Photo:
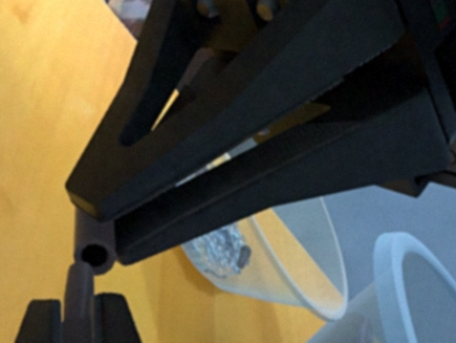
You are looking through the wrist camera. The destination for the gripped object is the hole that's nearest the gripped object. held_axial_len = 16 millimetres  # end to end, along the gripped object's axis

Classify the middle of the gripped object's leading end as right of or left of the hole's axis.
left
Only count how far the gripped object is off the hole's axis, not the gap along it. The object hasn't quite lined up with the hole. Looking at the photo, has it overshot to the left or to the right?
It has overshot to the left.
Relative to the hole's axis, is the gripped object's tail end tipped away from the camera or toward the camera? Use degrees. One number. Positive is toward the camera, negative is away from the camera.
-0.5
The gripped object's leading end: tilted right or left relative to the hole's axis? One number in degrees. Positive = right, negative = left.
+0.6
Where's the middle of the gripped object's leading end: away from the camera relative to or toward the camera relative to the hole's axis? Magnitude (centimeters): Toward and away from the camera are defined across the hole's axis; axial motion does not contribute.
0.9 cm toward
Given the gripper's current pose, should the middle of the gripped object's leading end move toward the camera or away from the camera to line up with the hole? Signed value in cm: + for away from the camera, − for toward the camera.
+0.9
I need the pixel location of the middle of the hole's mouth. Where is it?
(94, 257)
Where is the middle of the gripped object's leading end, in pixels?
(80, 272)
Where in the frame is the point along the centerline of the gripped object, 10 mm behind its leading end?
(78, 321)
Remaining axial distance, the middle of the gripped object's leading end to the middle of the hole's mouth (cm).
1.5 cm
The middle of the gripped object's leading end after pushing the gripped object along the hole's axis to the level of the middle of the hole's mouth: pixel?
(82, 217)
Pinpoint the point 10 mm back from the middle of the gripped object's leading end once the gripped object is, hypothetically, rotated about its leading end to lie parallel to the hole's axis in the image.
(78, 320)
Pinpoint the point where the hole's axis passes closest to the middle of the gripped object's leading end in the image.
(94, 317)
